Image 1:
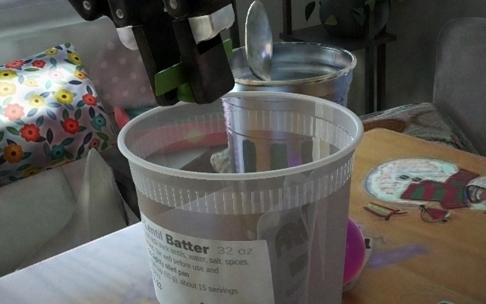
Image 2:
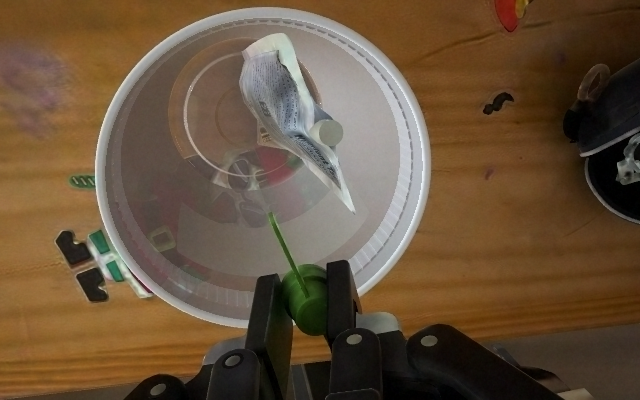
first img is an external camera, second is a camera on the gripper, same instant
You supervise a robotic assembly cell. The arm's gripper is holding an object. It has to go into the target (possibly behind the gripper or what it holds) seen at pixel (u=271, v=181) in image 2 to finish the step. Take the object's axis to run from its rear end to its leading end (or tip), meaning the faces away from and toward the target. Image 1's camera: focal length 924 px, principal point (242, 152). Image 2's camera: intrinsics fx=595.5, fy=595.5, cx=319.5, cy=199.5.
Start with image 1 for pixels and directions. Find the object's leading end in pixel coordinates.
(197, 97)

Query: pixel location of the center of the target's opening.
(240, 128)

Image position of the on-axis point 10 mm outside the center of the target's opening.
(238, 108)

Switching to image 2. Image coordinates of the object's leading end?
(307, 289)

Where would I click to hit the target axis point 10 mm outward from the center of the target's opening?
(274, 189)

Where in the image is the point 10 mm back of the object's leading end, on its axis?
(311, 302)

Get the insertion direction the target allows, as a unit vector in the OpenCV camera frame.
[-0.17, -0.29, 0.94]

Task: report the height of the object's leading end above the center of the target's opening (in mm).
25.0

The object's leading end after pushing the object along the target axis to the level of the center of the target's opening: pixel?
(296, 259)

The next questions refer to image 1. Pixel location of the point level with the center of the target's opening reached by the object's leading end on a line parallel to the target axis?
(201, 150)

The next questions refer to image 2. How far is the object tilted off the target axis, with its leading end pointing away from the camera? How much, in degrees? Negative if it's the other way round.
1

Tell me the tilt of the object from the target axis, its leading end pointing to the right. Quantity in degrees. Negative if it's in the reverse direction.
0

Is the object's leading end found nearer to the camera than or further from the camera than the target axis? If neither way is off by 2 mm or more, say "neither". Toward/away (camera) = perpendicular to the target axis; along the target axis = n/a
further

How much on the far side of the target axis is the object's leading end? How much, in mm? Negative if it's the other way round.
31.1

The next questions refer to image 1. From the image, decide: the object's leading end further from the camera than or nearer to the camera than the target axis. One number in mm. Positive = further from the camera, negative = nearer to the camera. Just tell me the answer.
-25.2

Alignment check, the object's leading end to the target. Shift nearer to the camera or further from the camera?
further
